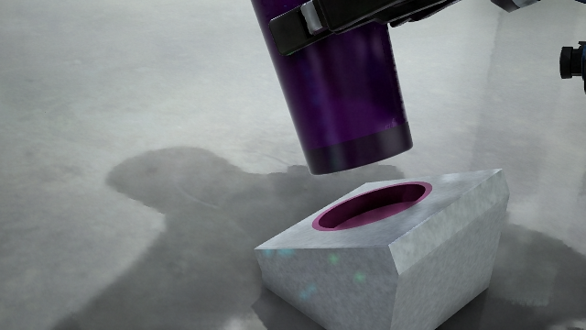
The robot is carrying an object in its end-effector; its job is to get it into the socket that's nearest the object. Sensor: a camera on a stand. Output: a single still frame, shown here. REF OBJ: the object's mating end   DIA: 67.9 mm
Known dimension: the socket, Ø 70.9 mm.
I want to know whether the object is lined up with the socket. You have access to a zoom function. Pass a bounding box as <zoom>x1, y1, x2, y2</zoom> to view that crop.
<zoom>140, 0, 470, 330</zoom>
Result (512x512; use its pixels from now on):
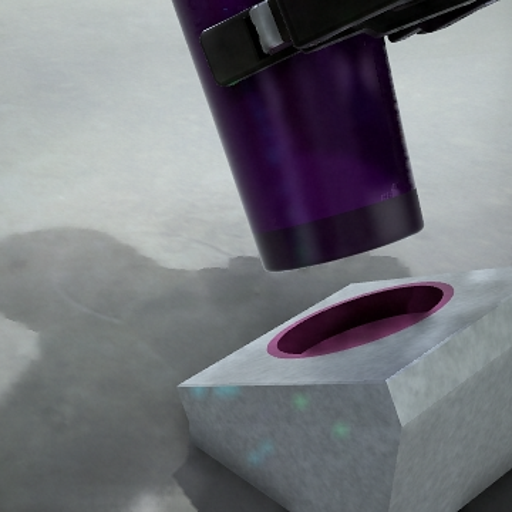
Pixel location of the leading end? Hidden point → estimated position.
(344, 250)
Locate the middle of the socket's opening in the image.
(359, 318)
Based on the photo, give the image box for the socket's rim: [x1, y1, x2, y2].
[276, 285, 443, 353]
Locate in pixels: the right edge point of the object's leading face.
(424, 229)
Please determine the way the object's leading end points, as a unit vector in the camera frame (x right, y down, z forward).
[0.27, 0.96, 0.07]
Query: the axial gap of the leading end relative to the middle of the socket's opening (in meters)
0.0284 m
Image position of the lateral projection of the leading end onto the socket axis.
(337, 253)
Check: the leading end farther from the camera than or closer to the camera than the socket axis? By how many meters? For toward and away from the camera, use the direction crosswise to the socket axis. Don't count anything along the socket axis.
Unclear from this view: somewhere between 0.0020 m closer and 0.0080 m farther. A closer look or another angle would help.
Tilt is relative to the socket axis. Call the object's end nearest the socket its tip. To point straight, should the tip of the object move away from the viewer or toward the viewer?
away
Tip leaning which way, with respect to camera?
Toward the camera.
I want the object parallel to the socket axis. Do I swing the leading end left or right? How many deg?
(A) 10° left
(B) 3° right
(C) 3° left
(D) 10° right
B
